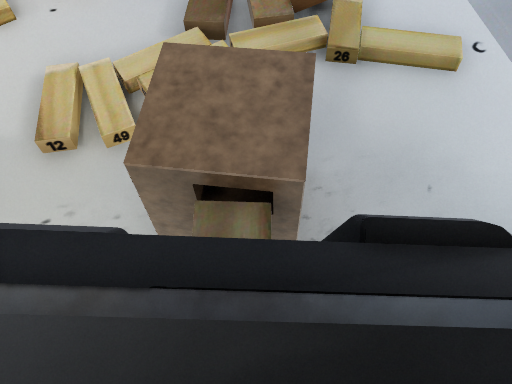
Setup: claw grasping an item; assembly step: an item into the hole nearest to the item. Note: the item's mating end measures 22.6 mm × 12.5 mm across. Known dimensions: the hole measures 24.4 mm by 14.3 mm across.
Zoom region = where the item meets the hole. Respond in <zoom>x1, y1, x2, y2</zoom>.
<zoom>150, 110, 310, 270</zoom>
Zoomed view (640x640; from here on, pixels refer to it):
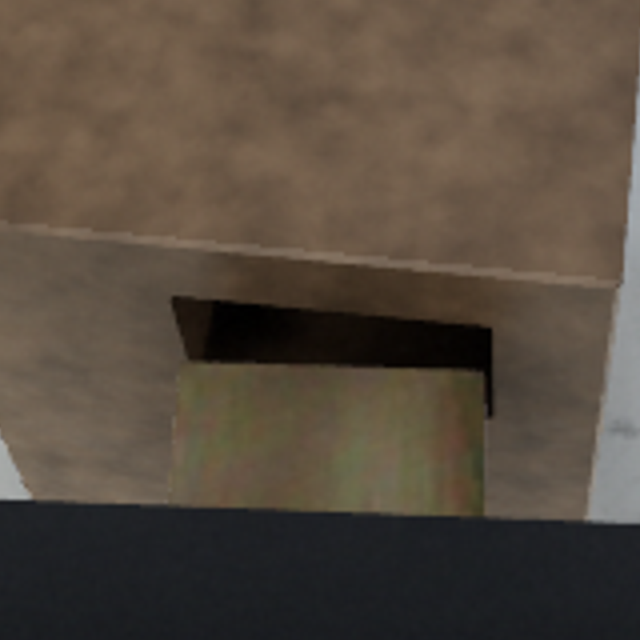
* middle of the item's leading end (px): (333, 399)
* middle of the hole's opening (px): (337, 359)
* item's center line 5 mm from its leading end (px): (331, 460)
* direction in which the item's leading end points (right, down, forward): [0.01, -0.89, 0.45]
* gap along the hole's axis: 0.35 cm
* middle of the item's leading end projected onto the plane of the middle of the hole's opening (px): (340, 359)

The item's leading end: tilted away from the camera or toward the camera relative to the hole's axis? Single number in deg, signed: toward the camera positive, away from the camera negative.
3

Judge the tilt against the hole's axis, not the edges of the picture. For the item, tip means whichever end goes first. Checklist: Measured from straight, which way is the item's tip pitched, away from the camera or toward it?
The tip is pitched 3° toward the camera.

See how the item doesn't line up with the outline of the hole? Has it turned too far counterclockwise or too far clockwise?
clockwise

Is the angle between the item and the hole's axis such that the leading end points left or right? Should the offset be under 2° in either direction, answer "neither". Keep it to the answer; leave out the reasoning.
left

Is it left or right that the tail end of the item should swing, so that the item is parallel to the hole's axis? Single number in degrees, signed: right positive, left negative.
-7
